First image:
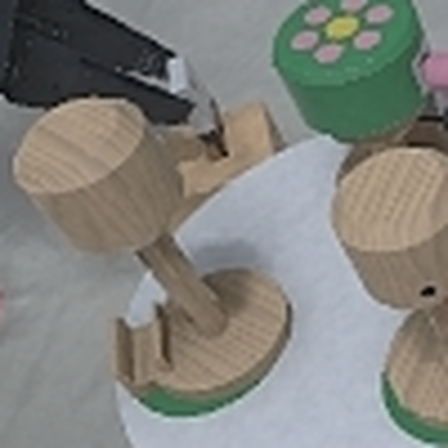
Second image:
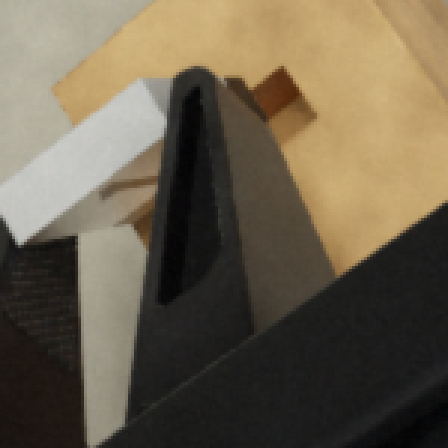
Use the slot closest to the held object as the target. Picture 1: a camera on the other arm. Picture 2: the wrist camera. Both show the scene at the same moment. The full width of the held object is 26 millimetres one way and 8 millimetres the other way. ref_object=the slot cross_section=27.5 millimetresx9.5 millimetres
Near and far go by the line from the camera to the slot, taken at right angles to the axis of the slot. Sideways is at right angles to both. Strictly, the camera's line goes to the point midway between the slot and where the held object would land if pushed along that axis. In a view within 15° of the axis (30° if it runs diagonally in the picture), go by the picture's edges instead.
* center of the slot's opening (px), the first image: (215, 142)
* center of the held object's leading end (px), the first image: (213, 128)
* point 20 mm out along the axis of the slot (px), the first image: (197, 111)
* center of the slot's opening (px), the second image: (230, 146)
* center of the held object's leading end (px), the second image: (191, 149)
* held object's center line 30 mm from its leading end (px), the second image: (96, 160)
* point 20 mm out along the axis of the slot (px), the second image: (171, 147)
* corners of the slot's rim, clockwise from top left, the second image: (146, 175), (282, 64), (318, 117), (178, 228)
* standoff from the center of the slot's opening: 5.9 mm
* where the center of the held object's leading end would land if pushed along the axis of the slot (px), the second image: (208, 148)
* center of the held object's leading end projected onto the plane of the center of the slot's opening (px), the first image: (218, 136)
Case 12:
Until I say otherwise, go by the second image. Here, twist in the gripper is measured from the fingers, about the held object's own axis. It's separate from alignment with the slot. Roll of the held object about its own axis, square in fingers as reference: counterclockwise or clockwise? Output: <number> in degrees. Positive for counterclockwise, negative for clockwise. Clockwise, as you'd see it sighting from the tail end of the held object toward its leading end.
0
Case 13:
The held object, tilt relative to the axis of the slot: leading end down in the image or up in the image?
up
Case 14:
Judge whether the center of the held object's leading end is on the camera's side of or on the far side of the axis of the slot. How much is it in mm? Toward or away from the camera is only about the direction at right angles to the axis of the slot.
far side, 3.6 mm
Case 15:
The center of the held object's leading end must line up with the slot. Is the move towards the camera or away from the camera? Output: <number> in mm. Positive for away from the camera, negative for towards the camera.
-3.6
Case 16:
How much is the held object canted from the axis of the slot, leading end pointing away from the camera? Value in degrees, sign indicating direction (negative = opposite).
+1
